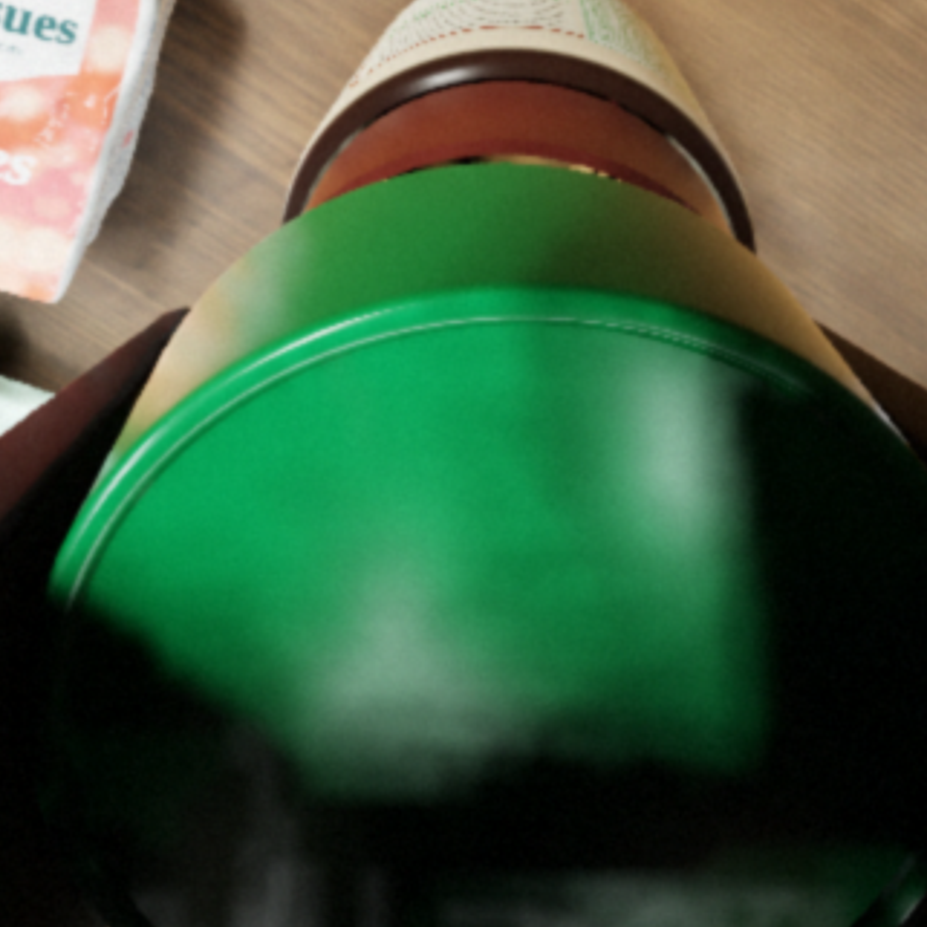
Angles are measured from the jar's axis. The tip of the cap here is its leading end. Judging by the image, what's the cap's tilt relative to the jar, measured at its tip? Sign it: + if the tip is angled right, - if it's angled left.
-6°
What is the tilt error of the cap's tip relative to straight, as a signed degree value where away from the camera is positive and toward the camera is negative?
+5°
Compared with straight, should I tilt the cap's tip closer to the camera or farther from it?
Closer to the camera.
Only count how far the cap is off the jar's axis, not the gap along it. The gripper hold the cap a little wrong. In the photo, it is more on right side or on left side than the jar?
Left side
